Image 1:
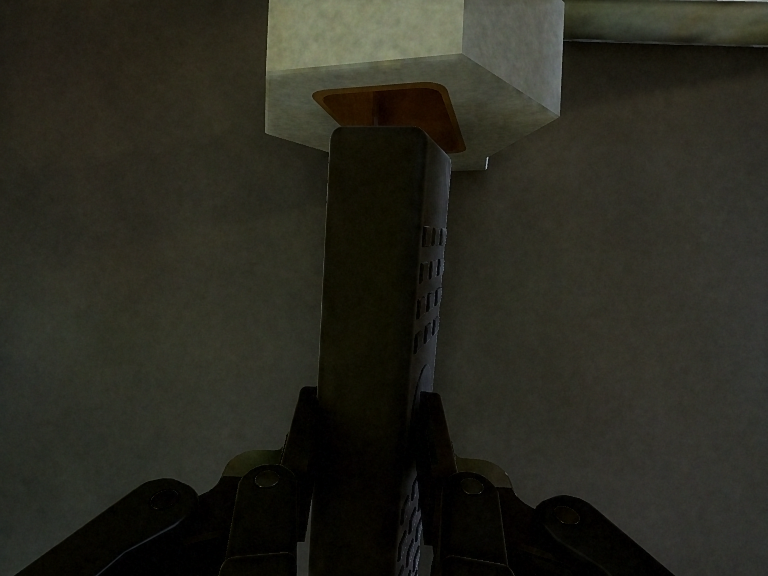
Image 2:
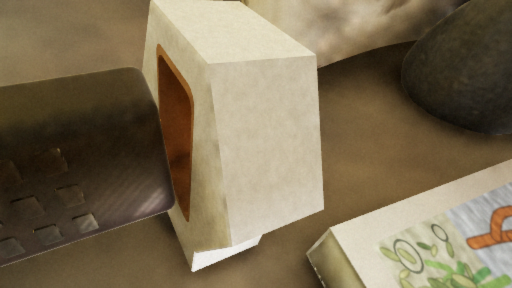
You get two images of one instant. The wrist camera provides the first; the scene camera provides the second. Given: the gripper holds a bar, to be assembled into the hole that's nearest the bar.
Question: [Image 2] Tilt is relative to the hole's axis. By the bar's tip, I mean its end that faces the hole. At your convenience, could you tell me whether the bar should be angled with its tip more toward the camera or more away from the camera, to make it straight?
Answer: Away

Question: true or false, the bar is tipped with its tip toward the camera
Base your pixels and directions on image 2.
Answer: true

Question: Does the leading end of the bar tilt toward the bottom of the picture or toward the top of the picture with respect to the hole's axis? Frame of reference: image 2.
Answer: up

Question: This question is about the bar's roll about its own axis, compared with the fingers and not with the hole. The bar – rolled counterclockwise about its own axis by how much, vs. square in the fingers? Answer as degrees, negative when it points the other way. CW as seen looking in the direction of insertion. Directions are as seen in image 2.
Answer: 19

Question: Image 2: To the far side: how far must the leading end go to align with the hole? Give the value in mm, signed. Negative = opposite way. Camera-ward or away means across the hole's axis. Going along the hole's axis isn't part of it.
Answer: 0
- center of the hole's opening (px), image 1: [399, 127]
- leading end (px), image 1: [398, 140]
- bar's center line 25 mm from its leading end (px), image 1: [392, 225]
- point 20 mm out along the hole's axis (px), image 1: [396, 194]
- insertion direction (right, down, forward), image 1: [0.04, -1.00, 0.00]
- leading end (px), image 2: [161, 140]
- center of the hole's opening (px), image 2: [173, 139]
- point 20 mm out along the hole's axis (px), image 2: [109, 152]
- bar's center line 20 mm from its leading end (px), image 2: [96, 157]
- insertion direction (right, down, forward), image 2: [0.85, -0.20, 0.48]
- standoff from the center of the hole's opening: 4 mm
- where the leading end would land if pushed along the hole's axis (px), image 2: [173, 138]
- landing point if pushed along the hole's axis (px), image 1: [398, 126]
